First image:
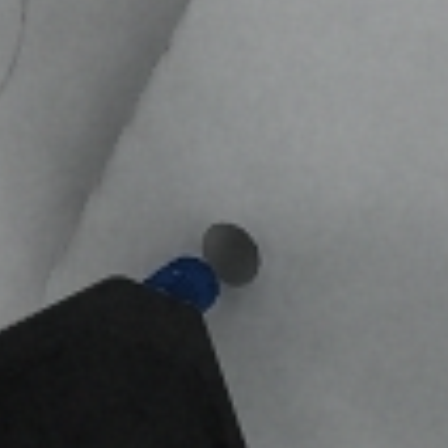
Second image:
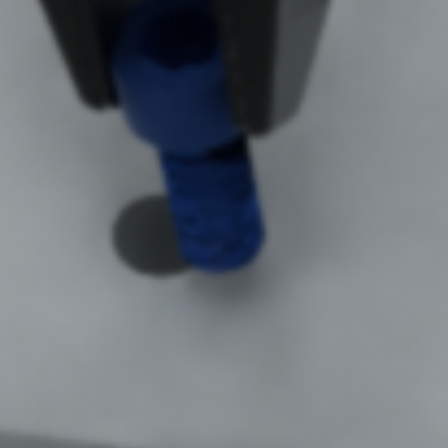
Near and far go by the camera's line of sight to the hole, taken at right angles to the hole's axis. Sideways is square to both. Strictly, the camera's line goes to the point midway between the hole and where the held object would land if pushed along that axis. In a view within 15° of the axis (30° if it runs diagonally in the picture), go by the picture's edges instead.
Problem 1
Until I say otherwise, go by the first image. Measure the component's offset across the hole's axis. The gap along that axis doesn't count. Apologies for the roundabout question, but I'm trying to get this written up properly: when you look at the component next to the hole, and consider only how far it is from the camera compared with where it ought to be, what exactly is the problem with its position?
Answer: It's too far from the camera
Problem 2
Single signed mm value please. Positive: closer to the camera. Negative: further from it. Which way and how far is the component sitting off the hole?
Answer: -6.2
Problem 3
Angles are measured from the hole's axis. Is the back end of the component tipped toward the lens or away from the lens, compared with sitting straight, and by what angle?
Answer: Toward the lens, 11°
